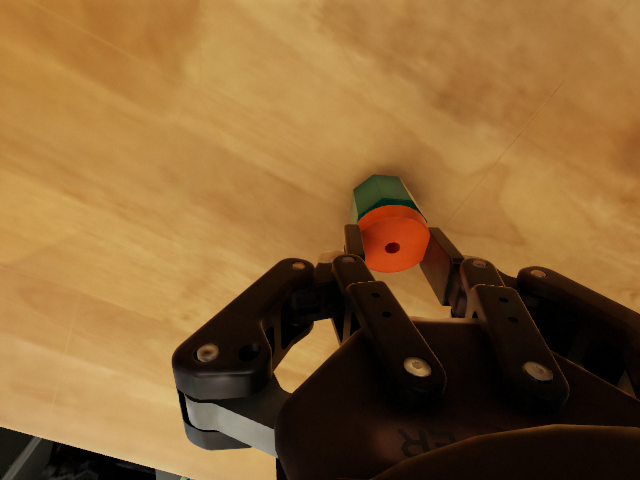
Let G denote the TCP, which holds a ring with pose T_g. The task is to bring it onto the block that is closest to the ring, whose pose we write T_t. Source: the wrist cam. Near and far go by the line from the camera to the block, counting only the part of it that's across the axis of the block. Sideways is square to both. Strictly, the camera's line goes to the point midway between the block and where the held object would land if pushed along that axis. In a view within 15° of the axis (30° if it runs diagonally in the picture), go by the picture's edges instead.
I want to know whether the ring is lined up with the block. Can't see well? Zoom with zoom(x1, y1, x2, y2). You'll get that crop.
zoom(290, 130, 460, 300)
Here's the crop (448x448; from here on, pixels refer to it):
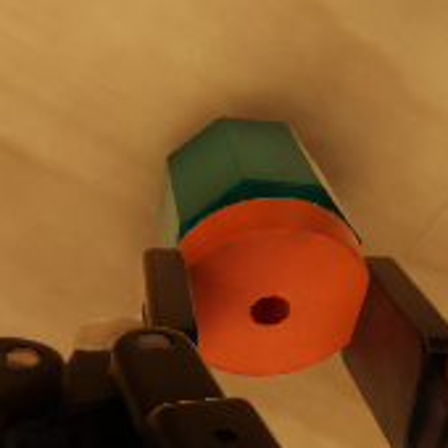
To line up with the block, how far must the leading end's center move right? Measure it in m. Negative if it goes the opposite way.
0.001
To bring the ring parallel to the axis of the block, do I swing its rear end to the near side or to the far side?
near side
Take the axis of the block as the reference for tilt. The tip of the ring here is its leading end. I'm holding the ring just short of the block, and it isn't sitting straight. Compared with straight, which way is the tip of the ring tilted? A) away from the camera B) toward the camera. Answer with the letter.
B
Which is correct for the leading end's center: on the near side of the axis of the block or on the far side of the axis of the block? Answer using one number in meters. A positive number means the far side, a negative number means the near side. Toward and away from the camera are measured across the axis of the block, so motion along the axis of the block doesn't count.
-0.005
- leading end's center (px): (262, 274)
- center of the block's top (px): (263, 267)
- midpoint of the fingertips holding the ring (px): (261, 297)
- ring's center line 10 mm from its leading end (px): (270, 309)
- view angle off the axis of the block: 30 degrees
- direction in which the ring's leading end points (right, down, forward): [0.02, -0.66, 0.75]
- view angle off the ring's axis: 41 degrees
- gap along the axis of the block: 0.010 m
